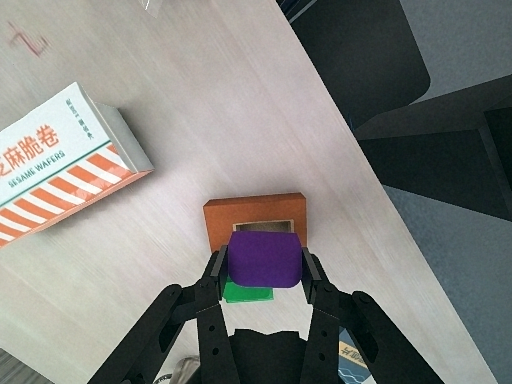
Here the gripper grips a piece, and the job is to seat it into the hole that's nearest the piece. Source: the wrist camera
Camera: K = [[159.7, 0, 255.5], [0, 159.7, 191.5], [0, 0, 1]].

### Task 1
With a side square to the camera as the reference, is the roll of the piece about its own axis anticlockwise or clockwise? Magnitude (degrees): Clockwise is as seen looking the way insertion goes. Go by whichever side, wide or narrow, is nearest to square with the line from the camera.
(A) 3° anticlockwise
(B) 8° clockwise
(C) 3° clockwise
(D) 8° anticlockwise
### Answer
C

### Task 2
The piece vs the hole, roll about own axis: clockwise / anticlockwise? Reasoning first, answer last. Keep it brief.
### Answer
Across its leading end, its midline runs from (232, 243) to (295, 245)
Matched to the hole, that would run from (233, 246) to (296, 242)
So it's rolled about 6° clockwise
Answer: clockwise

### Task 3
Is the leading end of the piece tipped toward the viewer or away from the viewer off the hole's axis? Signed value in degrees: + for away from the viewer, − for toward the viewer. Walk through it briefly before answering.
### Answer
Leading end at (264, 244)
30 mm back along its center line: (264, 267)
If it were straight, that would be at (264, 265)
The difference has a component of 2.1 px away from the viewer
At about 1.04 px/mm, that's 2.1 / 1.04 = 2.0 mm
Its tail end leans asin(2.0 / 30) = 4° that way, so its leading end points toward the viewer
Answer: -4

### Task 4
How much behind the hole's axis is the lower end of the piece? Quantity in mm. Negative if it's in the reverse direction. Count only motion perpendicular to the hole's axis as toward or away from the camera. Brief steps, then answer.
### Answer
Leading end at (264, 244), hole at (264, 235)
Gap along the axis ≈ 31.6 mm
Pushed straight in, it lands at (263, 229)
Its miss has a component of 6.1 px toward the viewer
Scale that way ≈ 0.76 px/mm
Offset = 6.1 / 0.76 = 8.0 mm
Answer: -8.0

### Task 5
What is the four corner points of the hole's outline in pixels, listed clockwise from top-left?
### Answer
(235, 224), (290, 220), (291, 245), (238, 249)

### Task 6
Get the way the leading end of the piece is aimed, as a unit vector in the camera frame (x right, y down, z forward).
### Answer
[0.03, -0.32, 0.95]

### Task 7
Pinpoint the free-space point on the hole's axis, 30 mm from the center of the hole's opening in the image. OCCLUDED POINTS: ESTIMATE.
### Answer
(264, 250)

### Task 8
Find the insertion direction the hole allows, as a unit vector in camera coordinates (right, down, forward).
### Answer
[0.03, -0.26, 0.97]

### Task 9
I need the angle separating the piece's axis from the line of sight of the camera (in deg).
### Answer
37°
